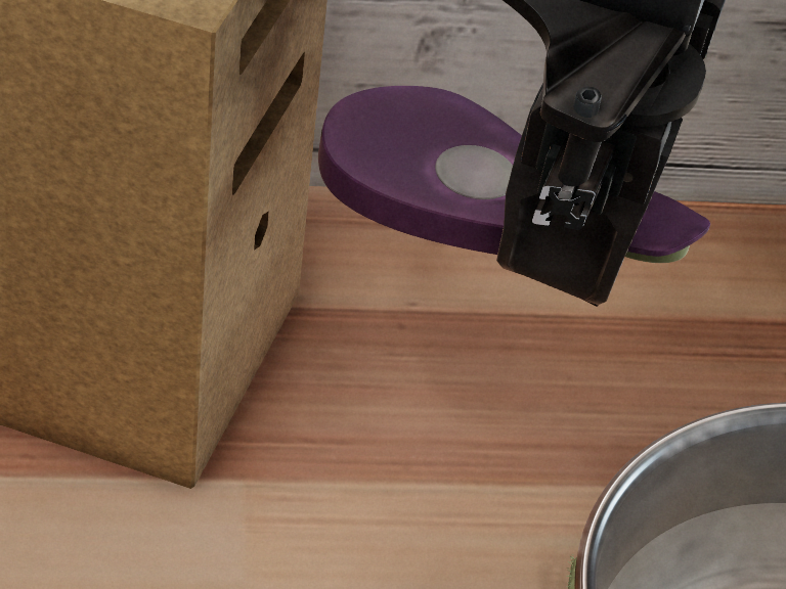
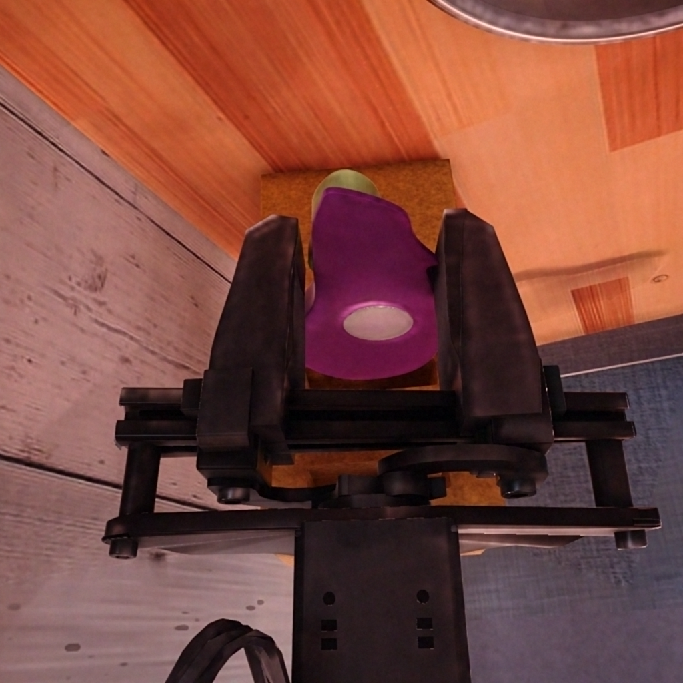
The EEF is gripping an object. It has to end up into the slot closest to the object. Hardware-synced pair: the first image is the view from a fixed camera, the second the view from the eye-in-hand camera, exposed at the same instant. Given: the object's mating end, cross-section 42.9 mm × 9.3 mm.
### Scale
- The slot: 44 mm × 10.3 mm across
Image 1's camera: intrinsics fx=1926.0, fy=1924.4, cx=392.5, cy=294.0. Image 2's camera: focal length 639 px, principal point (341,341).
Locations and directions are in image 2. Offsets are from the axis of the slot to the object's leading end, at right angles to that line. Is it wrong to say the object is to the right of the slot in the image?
Yes
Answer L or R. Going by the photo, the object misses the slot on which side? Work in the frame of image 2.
L
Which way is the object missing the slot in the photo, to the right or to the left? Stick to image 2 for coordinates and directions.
It's missing it to the left.
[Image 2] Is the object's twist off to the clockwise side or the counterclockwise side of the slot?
clockwise
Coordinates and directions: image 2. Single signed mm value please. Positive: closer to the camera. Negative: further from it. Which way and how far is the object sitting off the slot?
2.3
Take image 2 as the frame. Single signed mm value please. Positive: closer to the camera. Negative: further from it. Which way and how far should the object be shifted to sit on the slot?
-2.3
